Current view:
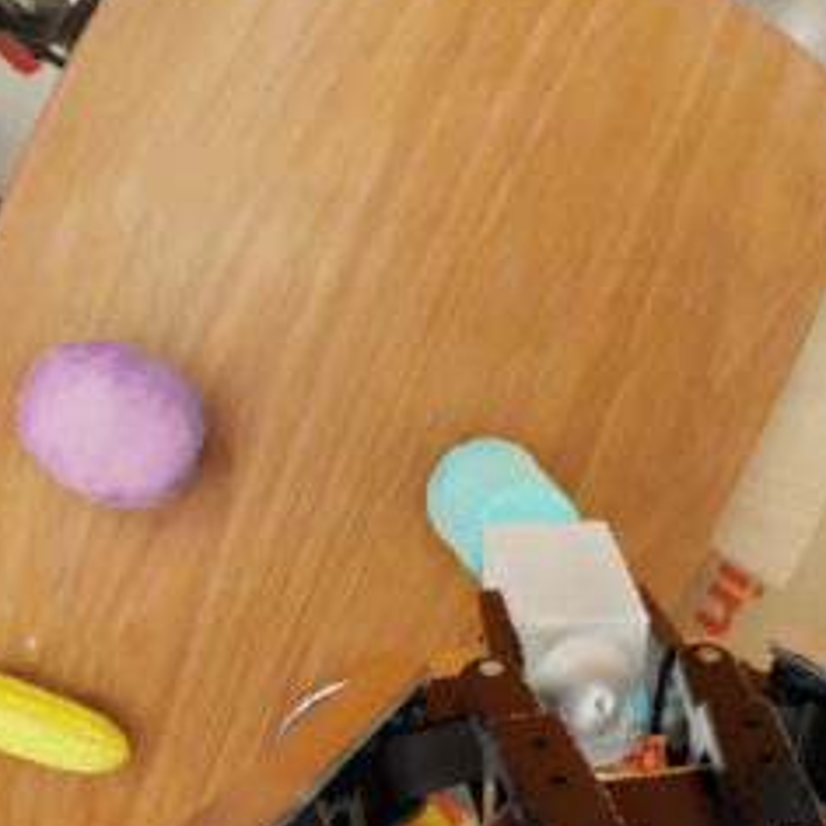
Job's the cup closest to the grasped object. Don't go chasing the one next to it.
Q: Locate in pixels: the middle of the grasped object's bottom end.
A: [543, 578]
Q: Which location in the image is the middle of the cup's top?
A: [527, 544]
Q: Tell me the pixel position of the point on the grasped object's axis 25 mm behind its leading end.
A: [557, 616]
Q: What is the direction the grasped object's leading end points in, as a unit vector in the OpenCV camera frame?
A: [0.01, -0.37, 0.93]
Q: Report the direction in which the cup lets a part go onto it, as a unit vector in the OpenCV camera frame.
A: [-0.12, -0.32, 0.94]
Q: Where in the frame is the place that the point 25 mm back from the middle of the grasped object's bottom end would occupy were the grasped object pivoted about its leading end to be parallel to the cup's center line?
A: [570, 611]
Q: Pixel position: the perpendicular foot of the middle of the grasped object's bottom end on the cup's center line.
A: [546, 566]
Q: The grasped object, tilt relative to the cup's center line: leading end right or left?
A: Right
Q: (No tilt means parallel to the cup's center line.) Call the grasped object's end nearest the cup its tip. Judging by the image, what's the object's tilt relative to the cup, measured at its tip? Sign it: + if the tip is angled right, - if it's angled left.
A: 7.2°
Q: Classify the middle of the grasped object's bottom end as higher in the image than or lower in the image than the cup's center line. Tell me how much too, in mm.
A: 3.7 mm lower
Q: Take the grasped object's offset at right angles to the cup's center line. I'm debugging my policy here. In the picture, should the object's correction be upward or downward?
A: Upward
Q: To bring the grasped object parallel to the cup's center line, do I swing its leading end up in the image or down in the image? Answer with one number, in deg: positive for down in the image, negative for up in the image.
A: 2.8
